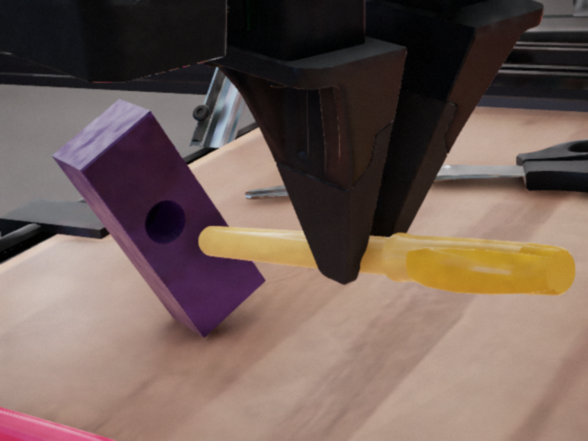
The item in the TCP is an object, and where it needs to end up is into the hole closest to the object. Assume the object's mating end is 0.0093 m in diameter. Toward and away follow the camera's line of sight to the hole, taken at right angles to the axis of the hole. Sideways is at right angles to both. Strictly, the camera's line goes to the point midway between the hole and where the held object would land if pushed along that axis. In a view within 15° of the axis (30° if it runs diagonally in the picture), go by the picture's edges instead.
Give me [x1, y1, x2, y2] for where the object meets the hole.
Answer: [110, 150, 280, 320]
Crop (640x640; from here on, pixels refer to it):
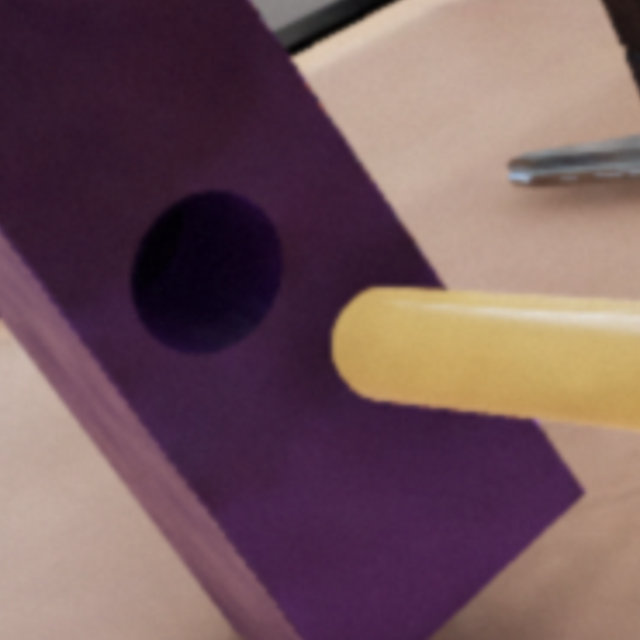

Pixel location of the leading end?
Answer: (371, 342)

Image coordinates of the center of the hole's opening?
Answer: (207, 272)

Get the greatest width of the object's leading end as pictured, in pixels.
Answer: 113 px

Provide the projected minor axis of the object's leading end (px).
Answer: 92 px

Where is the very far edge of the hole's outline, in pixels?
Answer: (272, 306)

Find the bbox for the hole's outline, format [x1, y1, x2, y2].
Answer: [130, 190, 283, 354]

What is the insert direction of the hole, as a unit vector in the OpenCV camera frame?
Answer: [-0.53, -0.23, 0.81]

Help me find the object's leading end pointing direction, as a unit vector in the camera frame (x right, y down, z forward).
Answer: [-0.63, -0.04, 0.78]

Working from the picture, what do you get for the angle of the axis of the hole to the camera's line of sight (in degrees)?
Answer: 31°

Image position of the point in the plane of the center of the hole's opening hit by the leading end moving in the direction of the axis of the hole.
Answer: (275, 293)

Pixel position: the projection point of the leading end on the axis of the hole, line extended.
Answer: (302, 322)

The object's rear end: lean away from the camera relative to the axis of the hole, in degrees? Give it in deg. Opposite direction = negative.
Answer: 1

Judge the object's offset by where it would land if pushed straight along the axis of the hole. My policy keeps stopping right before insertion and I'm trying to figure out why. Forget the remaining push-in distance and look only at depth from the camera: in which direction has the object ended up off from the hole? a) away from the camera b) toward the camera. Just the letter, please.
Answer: a

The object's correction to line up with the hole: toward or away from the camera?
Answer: Toward

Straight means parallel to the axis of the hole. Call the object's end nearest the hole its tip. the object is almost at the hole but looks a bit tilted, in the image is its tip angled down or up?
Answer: its tip is angled down.

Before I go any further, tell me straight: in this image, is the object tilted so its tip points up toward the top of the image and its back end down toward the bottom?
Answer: No
